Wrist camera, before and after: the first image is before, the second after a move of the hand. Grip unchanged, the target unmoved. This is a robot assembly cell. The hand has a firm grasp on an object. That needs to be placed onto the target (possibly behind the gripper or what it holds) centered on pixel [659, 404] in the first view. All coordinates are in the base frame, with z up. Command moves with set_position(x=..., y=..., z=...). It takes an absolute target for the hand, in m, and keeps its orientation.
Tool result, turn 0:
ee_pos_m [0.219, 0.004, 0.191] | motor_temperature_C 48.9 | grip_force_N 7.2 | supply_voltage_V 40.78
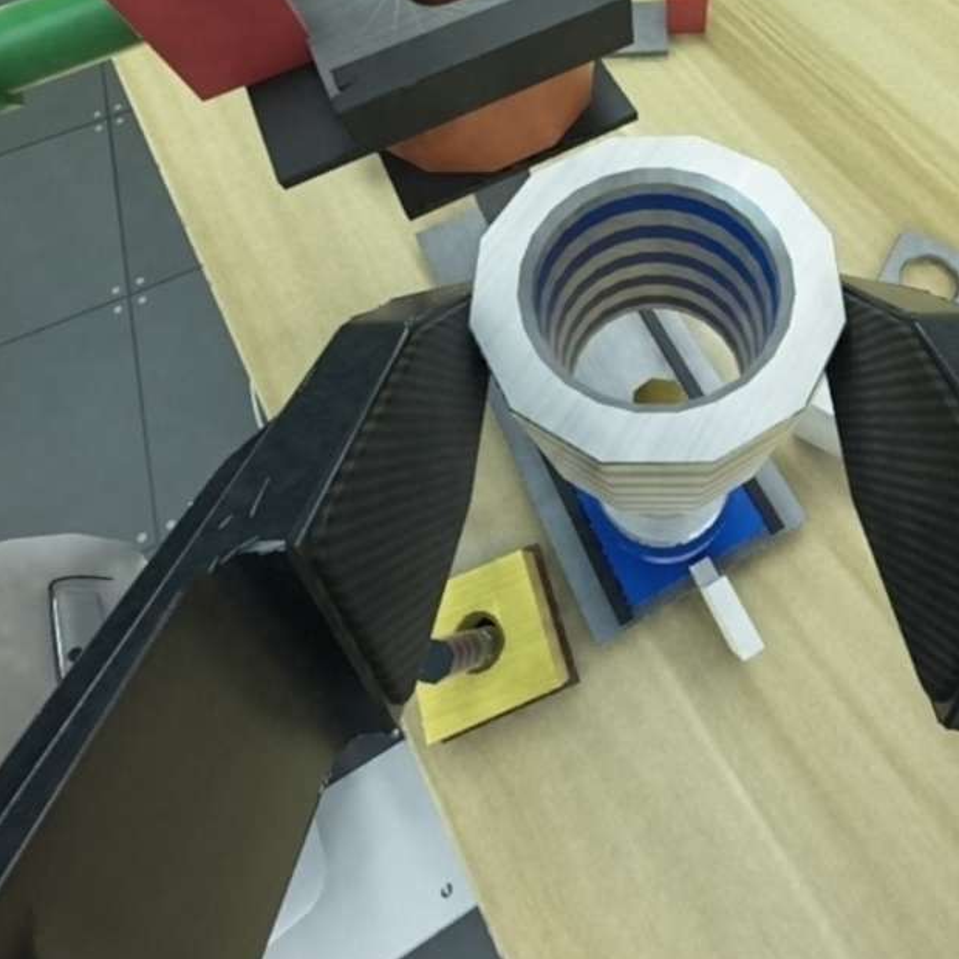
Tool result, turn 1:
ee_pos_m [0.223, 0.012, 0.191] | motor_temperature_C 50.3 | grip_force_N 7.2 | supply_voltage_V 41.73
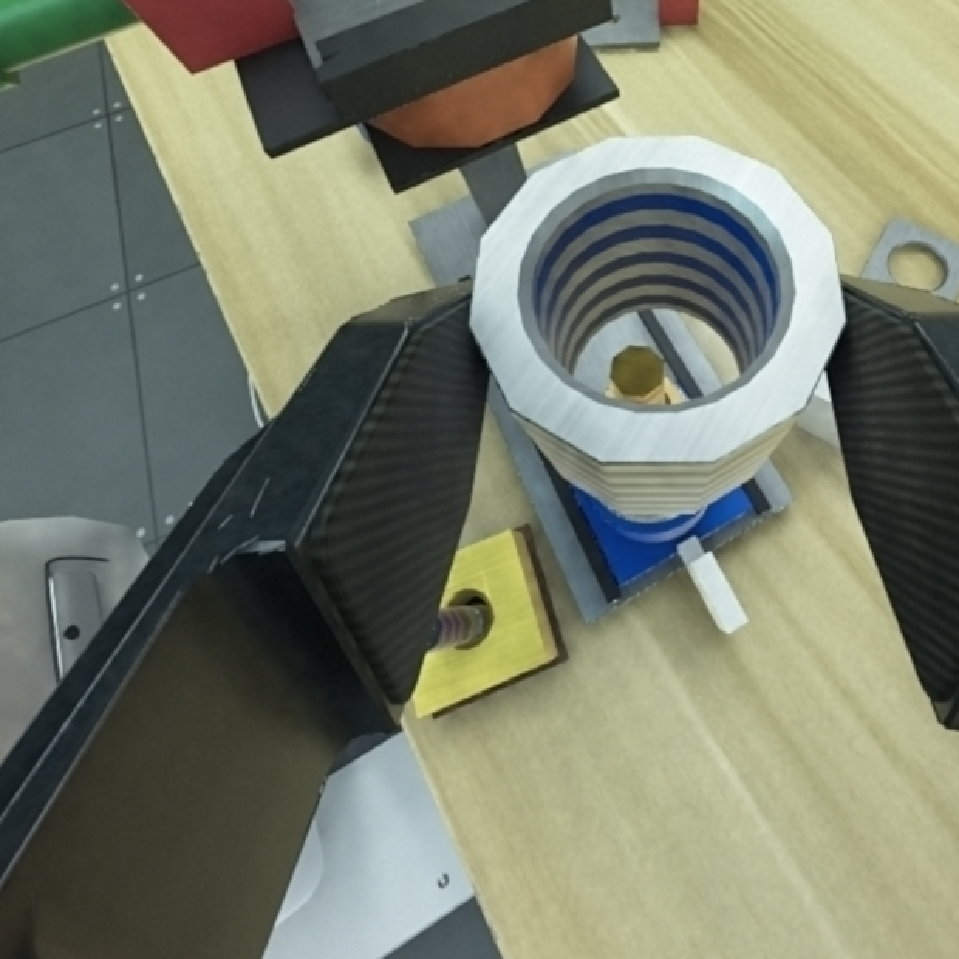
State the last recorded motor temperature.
50.3 C

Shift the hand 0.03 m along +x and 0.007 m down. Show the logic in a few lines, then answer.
Now at [0.223, 0.012, 0.191]
Move by [0.030, 0.000, -0.007]
x: 0.223 + 0.030 = 0.253
y: 0.012 + 0.000 = 0.012
z: 0.191 - 0.007 = 0.184
So: set_position(x=0.253, y=0.012, z=0.184)

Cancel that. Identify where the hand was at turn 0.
[0.219, 0.004, 0.191]
